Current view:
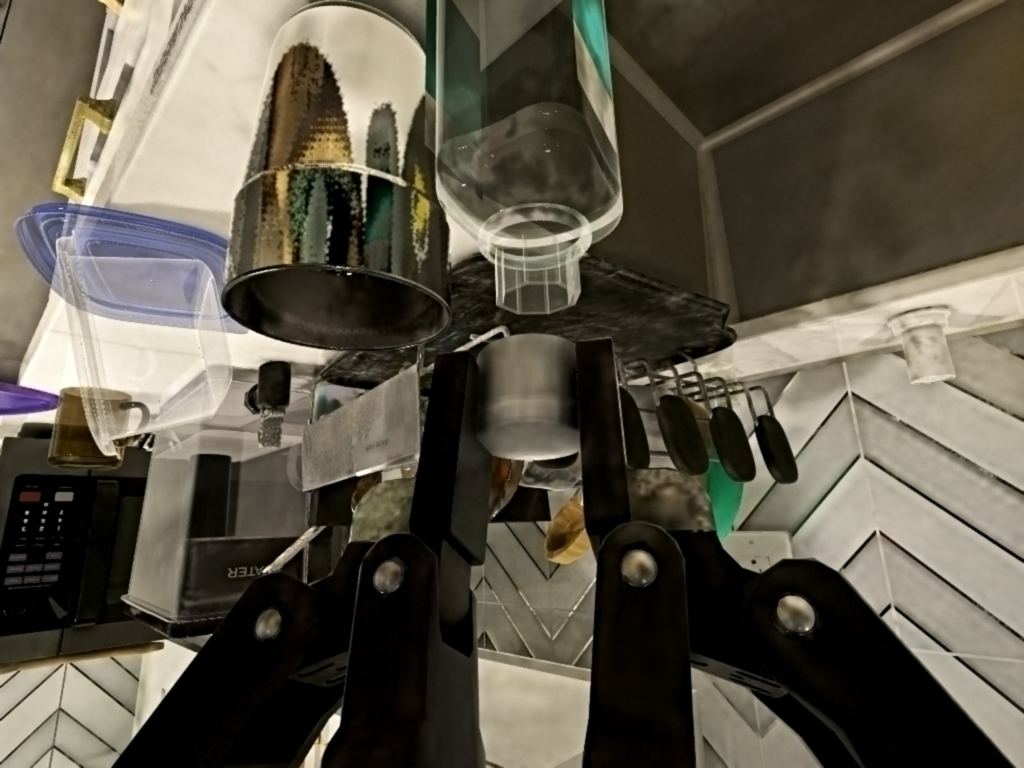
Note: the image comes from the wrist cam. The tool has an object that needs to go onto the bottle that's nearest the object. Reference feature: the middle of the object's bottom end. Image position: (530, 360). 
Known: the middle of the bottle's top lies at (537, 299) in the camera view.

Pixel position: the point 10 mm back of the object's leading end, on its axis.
(531, 403)

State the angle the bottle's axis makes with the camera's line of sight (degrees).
66

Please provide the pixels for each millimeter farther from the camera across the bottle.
1.9

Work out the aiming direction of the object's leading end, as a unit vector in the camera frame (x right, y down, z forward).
[0.00, -0.90, 0.43]

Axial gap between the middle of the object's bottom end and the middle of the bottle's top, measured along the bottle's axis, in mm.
11 mm

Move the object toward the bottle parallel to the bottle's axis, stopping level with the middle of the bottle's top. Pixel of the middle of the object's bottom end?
(528, 311)

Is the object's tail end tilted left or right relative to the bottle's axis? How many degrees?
1° left

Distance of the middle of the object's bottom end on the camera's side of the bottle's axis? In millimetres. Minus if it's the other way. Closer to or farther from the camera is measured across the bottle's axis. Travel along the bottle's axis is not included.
-6

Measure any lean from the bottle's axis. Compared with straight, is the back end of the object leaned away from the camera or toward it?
Toward the camera

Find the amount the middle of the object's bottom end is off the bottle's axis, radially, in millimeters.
6
